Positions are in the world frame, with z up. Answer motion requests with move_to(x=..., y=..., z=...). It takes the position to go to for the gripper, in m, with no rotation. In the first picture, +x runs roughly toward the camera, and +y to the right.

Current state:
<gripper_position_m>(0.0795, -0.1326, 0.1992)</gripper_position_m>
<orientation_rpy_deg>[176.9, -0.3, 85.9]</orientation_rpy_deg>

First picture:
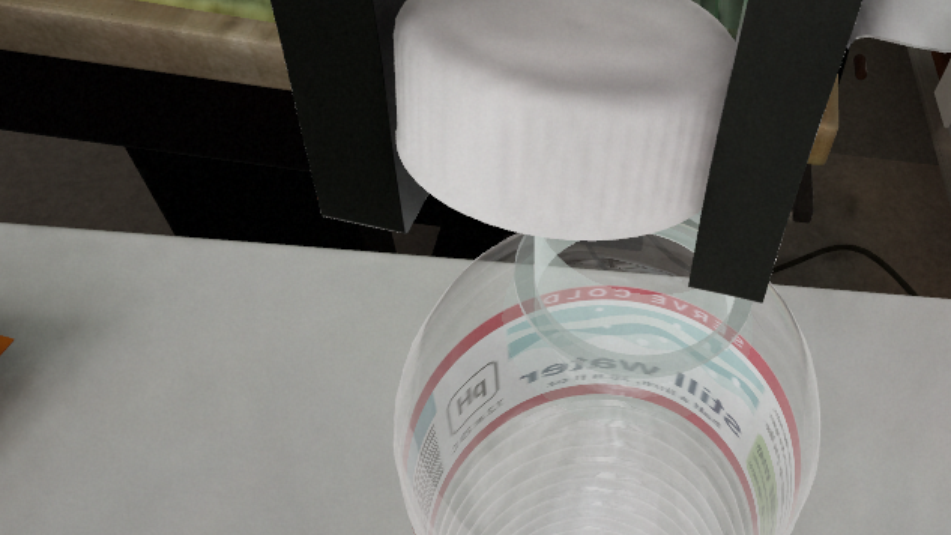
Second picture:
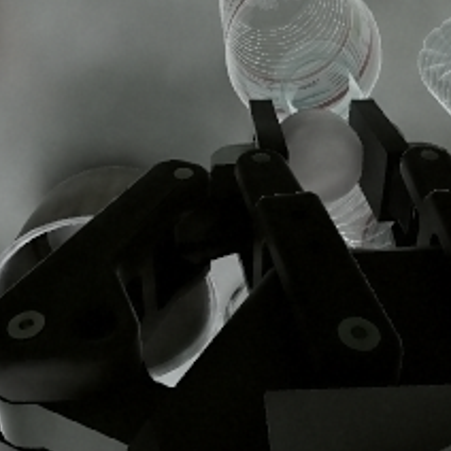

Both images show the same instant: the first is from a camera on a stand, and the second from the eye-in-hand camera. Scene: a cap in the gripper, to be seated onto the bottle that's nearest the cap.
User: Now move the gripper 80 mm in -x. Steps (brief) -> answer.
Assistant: Now at (0.0795, -0.1326, 0.1992)
Move by (-0.0800, 0.0000, 0.0000)
x: 0.0795 - 0.0800 = -0.0005
y: -0.1326 + 0.0000 = -0.1326
z: 0.1992 + 0.0000 = 0.1992
Answer: move_to(x=-0.0005, y=-0.1326, z=0.1992)
